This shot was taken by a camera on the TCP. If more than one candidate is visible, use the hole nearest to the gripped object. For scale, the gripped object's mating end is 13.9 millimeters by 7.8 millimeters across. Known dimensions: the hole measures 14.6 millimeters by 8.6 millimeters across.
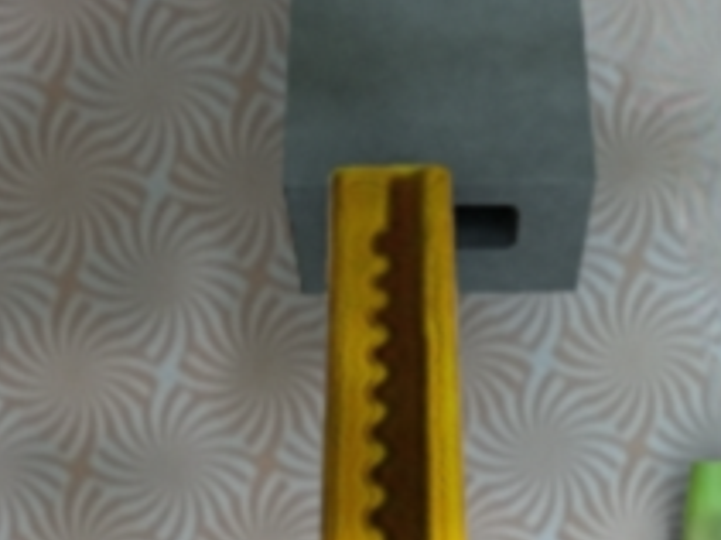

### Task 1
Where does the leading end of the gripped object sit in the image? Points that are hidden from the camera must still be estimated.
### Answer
(391, 186)
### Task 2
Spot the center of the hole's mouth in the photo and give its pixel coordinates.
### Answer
(461, 227)
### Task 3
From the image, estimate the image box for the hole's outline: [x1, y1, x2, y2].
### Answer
[403, 204, 520, 249]
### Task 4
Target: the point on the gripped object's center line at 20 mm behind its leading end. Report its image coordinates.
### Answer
(392, 316)
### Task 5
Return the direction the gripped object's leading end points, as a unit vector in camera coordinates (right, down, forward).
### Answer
[-0.03, -0.86, 0.50]
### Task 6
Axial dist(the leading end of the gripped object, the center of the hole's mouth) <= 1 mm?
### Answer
no
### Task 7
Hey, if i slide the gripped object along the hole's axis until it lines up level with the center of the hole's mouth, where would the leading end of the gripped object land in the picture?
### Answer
(391, 161)
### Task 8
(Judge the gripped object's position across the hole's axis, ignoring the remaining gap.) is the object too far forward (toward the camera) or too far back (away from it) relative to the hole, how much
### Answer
too far forward, 12.1 mm
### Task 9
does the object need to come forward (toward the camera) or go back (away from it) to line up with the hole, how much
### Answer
back, 12.1 mm
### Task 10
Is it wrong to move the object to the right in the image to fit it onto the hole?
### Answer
No
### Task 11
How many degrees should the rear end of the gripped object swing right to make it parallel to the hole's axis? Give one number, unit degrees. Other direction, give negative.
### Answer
-1
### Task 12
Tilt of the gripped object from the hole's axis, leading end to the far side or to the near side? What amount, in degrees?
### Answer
7 degrees to the far side
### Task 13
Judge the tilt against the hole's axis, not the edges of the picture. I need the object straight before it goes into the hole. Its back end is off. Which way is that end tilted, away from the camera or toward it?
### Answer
Toward the camera.
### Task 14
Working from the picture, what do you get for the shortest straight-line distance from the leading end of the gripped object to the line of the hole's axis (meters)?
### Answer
0.0148
